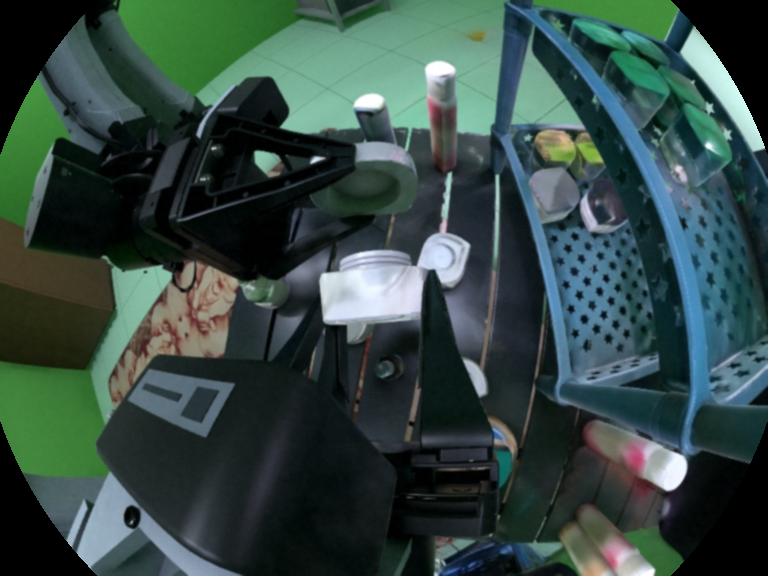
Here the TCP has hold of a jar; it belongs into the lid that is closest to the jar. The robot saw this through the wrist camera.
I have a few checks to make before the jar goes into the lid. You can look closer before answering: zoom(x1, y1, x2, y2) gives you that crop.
zoom(240, 140, 470, 370)
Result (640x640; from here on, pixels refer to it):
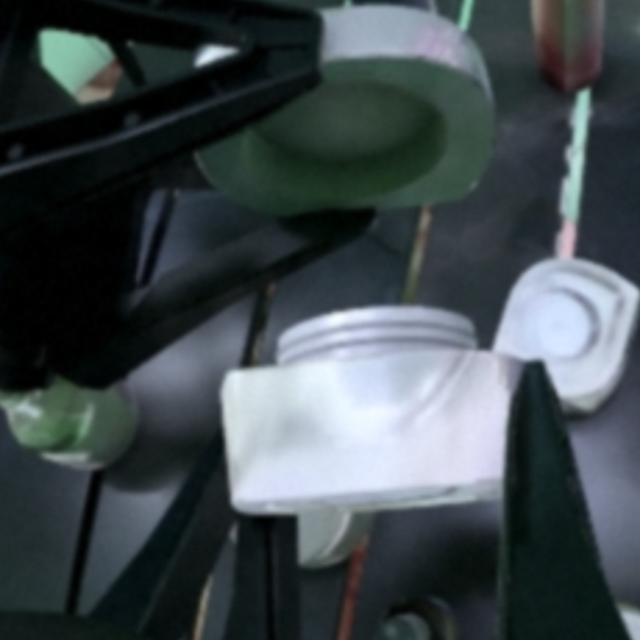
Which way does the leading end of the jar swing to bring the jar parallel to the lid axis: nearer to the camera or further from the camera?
Further
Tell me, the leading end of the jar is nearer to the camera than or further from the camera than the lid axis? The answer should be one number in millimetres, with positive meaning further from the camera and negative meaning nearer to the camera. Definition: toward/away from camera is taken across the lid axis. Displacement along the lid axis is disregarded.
14.1
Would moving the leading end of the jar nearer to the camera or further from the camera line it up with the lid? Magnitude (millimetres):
Nearer, 14.1 mm
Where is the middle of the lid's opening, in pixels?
(346, 147)
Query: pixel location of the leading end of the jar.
(376, 338)
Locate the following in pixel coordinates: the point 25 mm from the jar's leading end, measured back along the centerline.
(387, 474)
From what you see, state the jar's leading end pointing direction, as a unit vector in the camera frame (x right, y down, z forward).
[-0.08, -0.98, 0.18]
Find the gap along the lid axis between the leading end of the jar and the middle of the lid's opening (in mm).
32.6 mm
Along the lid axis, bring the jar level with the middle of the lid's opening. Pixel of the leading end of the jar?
(363, 186)
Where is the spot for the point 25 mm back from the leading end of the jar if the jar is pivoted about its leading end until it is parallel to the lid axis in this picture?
(387, 472)
